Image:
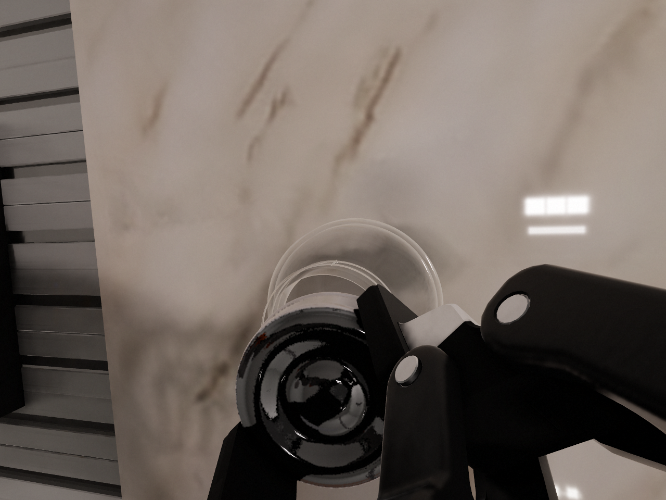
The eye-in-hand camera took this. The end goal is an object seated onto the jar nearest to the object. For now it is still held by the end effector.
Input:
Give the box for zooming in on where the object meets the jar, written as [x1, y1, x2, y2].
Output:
[190, 150, 540, 500]
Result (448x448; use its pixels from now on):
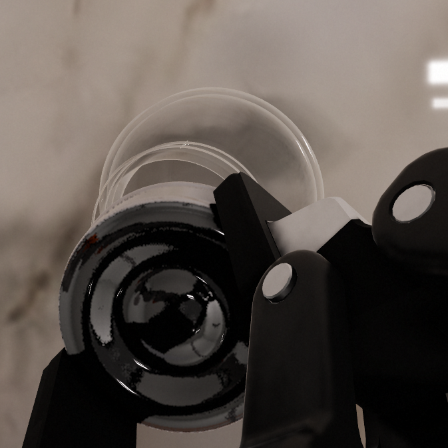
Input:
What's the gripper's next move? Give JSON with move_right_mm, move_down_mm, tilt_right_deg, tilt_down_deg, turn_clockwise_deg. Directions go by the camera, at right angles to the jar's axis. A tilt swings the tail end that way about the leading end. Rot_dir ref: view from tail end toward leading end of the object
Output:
{"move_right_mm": -6.2, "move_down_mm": -7.2, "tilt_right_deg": -6, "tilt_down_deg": 0, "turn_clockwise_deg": 0}
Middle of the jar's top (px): (173, 241)
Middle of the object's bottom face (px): (183, 292)
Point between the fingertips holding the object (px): (173, 286)
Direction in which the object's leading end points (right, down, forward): [0.14, -0.11, 0.98]
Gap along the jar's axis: 14 mm
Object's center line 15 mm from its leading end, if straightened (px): (164, 322)
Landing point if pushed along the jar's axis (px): (196, 270)
